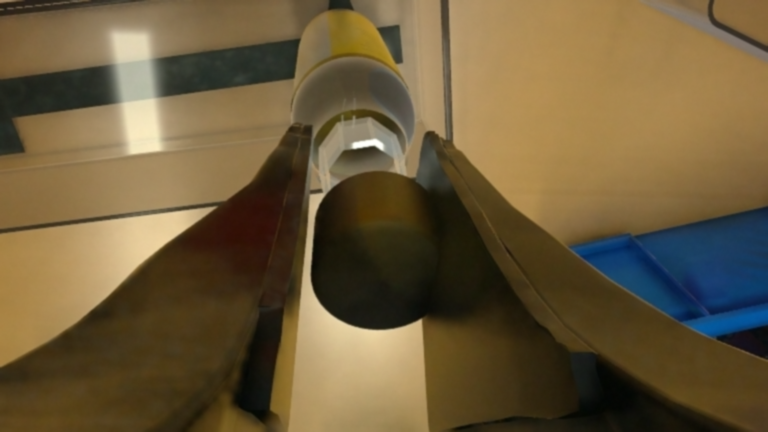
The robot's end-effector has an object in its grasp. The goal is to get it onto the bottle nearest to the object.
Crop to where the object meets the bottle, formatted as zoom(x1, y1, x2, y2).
zoom(230, 90, 470, 330)
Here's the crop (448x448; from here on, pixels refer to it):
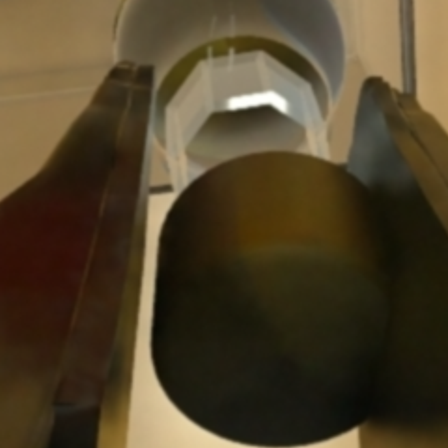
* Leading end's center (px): [274, 252]
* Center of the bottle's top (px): [251, 170]
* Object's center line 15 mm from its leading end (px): [282, 331]
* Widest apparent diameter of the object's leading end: 233 px
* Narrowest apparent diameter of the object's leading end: 194 px
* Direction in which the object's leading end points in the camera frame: [-0.06, -0.53, 0.84]
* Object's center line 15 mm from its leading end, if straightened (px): [288, 322]
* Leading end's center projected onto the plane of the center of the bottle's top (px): [265, 206]
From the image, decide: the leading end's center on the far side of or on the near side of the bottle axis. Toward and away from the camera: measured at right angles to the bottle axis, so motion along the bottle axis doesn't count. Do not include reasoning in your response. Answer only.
Far side
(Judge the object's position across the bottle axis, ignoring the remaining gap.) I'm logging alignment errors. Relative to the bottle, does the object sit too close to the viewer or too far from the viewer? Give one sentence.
It sits too far from the viewer.
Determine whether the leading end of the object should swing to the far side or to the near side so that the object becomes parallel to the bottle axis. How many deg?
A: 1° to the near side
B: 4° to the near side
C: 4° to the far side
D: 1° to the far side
C
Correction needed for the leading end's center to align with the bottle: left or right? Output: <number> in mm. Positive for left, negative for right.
0.9
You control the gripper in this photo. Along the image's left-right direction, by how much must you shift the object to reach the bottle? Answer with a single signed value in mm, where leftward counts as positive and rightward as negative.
+0.9 mm
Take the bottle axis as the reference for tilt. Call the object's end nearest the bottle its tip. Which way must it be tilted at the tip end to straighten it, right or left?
left
